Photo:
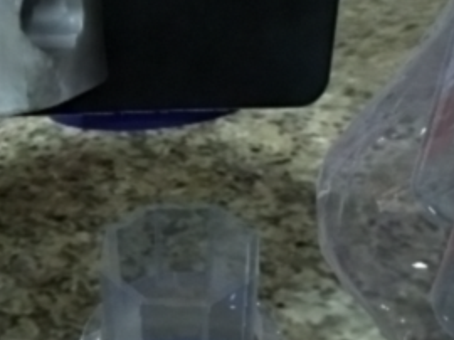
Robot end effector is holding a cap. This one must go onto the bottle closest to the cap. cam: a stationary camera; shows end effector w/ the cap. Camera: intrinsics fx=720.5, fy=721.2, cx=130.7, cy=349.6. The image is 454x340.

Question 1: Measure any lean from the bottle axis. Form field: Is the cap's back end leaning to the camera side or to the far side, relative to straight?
The back end leans 15° to the far side.
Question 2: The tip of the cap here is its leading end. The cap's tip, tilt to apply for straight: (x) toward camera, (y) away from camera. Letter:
y
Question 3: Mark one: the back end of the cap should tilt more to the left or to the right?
right
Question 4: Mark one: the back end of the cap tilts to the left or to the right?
left
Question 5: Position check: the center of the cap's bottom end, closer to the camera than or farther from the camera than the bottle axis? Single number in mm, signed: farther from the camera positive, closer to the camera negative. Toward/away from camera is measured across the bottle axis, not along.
10
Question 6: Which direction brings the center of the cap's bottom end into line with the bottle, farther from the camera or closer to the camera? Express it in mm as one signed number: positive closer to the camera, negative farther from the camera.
10
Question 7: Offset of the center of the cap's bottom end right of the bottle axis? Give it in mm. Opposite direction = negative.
-3
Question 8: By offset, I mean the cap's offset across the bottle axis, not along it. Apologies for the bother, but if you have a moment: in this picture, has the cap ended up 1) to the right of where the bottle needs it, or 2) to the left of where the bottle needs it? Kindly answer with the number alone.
2
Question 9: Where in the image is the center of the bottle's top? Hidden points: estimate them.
(180, 249)
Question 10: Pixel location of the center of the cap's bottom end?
(150, 98)
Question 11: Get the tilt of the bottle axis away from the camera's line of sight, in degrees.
49
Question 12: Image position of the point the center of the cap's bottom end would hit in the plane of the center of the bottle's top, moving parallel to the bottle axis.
(155, 205)
